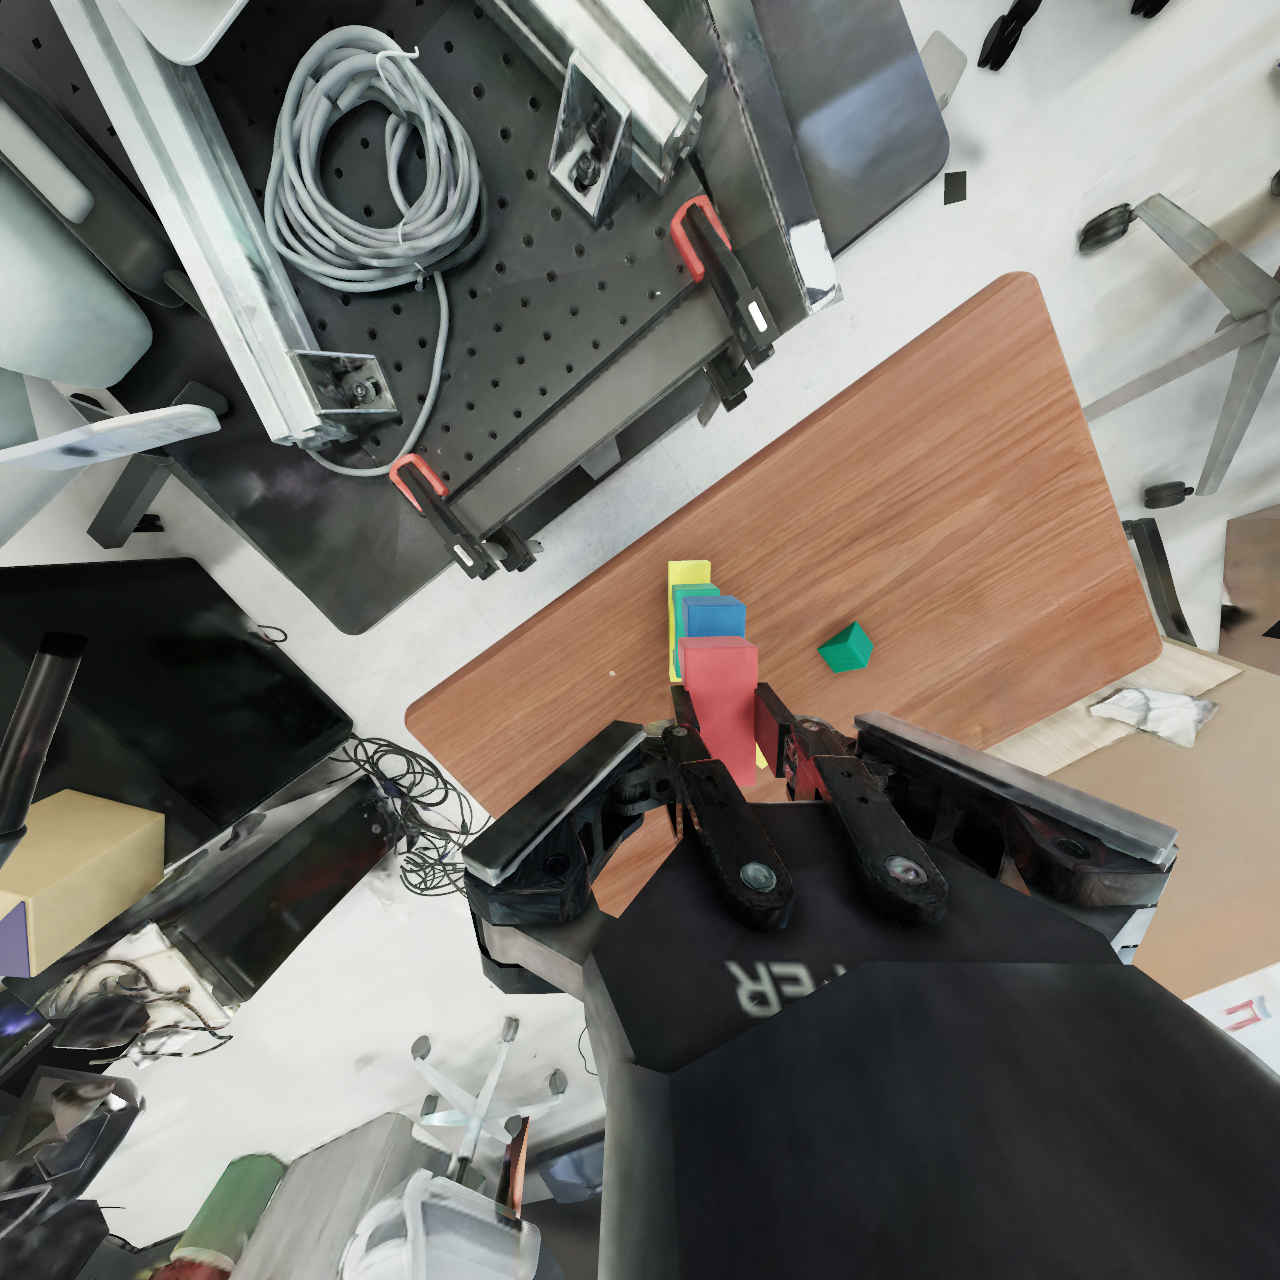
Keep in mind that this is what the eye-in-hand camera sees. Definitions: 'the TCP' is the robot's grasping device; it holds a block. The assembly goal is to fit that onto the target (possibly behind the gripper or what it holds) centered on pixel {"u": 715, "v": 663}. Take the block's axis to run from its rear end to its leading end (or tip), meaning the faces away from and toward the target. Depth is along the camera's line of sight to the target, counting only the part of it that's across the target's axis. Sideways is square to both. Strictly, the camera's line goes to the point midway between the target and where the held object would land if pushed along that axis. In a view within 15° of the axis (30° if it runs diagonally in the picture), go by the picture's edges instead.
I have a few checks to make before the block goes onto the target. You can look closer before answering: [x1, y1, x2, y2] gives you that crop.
[540, 490, 840, 790]
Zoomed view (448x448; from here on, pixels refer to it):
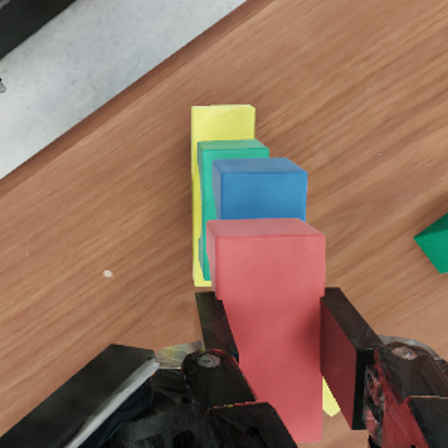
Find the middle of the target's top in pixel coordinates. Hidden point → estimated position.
(262, 259)
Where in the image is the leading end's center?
(252, 310)
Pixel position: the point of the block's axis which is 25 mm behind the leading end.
(267, 337)
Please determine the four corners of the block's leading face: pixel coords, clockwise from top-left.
(205, 219), (299, 216), (297, 396), (208, 398)
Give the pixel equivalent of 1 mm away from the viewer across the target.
2.7
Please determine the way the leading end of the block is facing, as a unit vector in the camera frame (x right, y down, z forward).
[0.01, -0.16, 0.99]
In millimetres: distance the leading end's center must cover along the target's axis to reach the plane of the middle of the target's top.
14.3 mm
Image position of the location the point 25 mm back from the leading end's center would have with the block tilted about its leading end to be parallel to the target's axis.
(267, 347)
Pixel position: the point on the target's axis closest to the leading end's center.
(271, 274)
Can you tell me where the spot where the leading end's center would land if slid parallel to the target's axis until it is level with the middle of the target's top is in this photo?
(245, 292)
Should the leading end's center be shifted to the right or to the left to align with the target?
right
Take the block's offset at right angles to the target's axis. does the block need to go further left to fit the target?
no
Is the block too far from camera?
Yes
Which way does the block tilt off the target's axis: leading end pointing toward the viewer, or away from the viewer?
away
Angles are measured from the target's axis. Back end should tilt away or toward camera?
away
